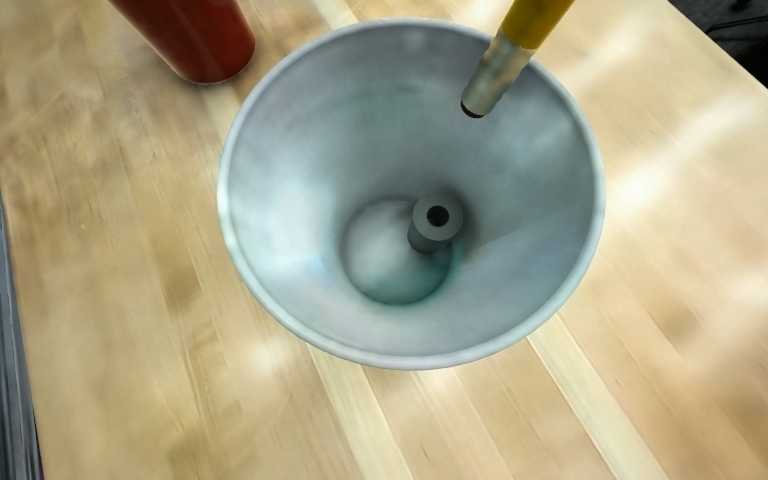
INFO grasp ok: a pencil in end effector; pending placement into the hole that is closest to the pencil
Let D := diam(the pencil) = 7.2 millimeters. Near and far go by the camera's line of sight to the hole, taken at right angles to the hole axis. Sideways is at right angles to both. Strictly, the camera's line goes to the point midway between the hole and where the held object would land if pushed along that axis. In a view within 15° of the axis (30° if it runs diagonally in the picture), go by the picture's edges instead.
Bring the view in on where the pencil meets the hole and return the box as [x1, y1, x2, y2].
[330, 0, 650, 320]
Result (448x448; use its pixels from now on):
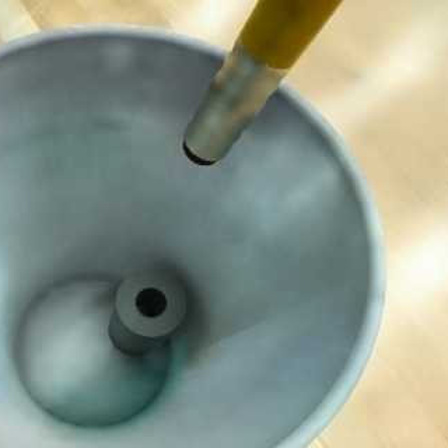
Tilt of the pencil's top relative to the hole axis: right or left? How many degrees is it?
9.1° right
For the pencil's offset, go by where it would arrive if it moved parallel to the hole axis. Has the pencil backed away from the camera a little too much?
No
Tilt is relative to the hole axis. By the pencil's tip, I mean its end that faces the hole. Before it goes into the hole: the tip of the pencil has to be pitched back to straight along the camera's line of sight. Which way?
Away from the lens
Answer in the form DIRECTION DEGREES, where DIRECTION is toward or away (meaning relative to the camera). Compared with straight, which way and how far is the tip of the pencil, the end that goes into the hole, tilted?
toward 9.1
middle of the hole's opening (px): (151, 302)
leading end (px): (199, 152)
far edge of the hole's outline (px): (157, 289)
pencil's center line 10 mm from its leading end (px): (240, 89)
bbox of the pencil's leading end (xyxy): [180, 136, 217, 168]
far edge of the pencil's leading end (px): (205, 139)
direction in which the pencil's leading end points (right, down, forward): [-0.18, 0.29, 0.94]
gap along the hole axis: 8.18 cm
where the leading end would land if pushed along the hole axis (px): (130, 311)
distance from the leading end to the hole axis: 0.88 cm
